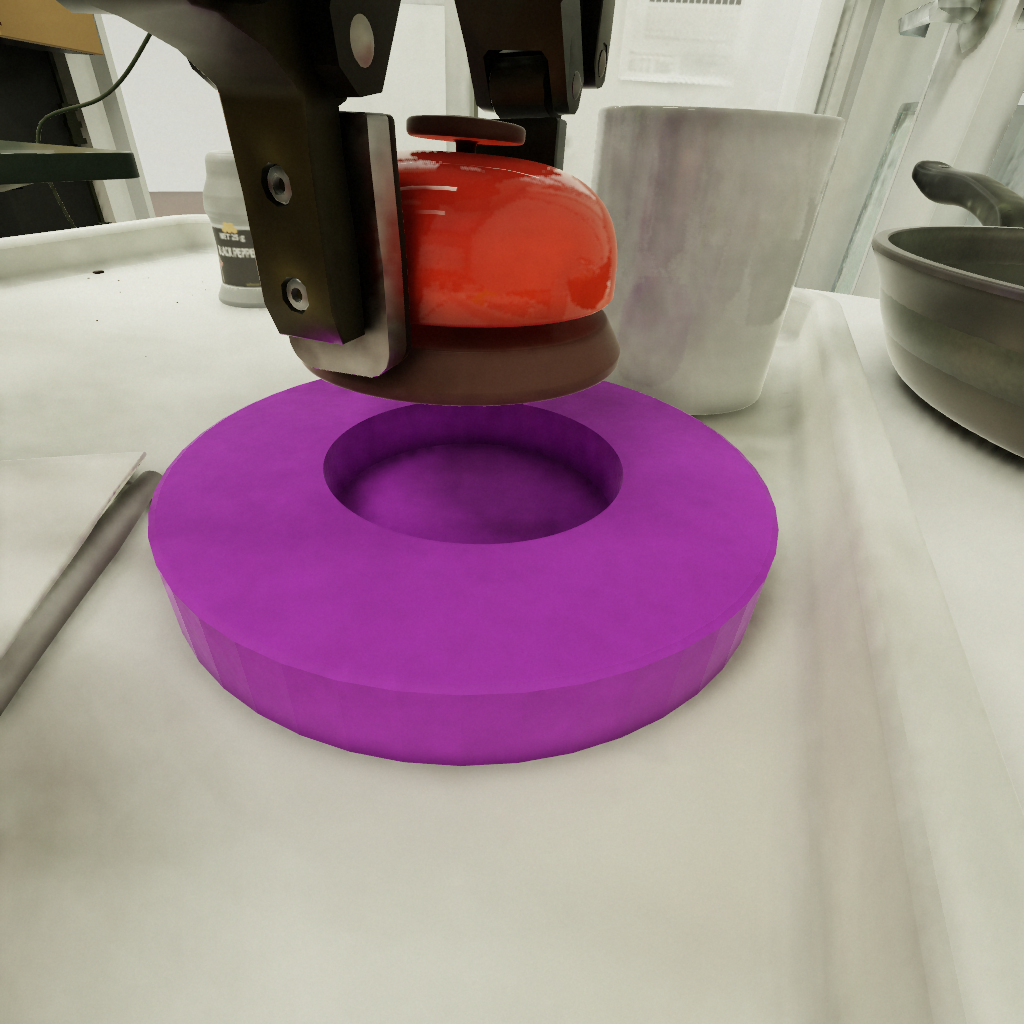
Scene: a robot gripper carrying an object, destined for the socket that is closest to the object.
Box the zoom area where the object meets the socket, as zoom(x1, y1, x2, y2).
zoom(180, 50, 810, 680)
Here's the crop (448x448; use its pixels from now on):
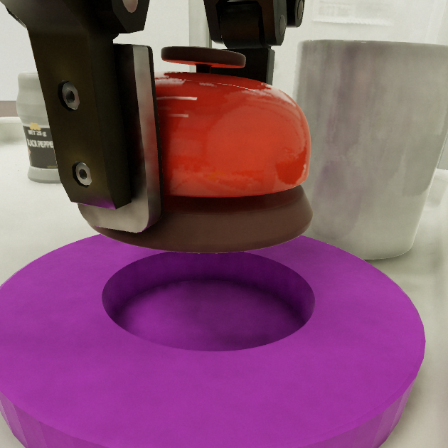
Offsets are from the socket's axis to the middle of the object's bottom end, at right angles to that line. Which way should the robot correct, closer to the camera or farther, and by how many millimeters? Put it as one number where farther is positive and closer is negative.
-5.1 mm
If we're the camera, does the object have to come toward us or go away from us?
toward us
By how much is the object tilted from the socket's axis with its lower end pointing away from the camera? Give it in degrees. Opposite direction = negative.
-1
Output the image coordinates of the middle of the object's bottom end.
[200, 213]
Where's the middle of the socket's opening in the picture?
[210, 289]
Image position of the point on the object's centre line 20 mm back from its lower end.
[200, 147]
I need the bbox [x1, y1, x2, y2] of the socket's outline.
[101, 248, 314, 351]
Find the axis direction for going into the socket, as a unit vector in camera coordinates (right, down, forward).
[-0.05, 0.83, 0.56]
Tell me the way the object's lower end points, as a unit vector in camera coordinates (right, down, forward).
[-0.04, 0.84, 0.54]
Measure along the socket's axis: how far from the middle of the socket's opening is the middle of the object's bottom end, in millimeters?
25.1 mm
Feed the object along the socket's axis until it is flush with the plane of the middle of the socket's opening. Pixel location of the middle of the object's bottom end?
[200, 282]
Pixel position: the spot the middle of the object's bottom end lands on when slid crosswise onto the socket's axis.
[211, 219]
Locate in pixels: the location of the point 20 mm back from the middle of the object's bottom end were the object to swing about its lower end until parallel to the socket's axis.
[200, 147]
